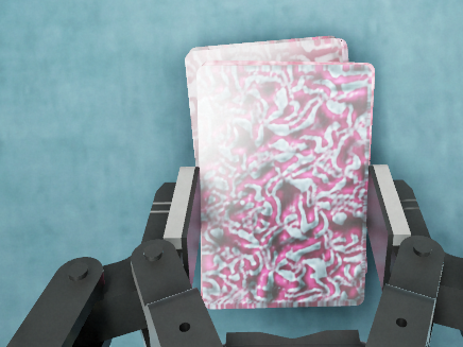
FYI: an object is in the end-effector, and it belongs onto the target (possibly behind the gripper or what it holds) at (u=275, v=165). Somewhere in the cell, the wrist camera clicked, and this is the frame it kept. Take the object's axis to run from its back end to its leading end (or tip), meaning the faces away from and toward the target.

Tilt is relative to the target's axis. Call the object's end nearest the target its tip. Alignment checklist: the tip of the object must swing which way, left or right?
right
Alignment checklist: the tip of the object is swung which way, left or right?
left
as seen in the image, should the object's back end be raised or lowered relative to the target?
it should be raised.
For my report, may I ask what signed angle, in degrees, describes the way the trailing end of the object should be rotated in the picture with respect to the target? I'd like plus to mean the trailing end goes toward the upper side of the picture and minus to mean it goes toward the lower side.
+10°
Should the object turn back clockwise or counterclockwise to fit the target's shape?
counterclockwise
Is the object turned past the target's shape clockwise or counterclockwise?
clockwise
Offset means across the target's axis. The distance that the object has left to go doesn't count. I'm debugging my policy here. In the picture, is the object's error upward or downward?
Downward
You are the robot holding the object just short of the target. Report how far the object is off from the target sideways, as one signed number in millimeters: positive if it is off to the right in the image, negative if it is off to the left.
+4.4 mm
